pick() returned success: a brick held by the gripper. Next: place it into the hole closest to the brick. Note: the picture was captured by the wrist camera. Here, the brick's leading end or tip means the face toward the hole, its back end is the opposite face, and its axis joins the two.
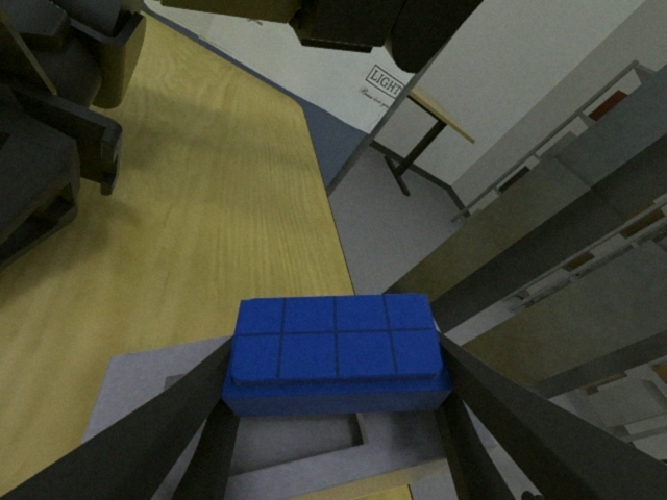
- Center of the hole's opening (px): (259, 407)
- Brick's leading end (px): (335, 364)
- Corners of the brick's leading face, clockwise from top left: (251, 326), (415, 321), (437, 410), (236, 417)
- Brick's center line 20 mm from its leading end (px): (335, 338)
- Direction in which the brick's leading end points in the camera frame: [0.01, 0.68, 0.74]
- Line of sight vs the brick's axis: 22°
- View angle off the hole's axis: 23°
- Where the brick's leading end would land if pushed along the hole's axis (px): (335, 376)

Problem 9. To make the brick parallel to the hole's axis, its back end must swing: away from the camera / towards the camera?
Away

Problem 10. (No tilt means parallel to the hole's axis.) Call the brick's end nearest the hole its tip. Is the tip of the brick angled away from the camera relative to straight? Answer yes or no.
yes

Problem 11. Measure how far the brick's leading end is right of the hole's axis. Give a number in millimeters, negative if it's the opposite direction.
28.8

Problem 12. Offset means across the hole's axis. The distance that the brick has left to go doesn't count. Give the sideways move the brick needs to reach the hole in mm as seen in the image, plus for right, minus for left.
-28.8 mm

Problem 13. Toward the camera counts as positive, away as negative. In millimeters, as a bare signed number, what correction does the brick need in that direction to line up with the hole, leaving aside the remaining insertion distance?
2.7

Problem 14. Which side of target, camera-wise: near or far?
Far.

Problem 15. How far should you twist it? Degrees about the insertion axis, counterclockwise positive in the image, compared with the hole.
+10

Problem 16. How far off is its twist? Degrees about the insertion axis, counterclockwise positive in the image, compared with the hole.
-10
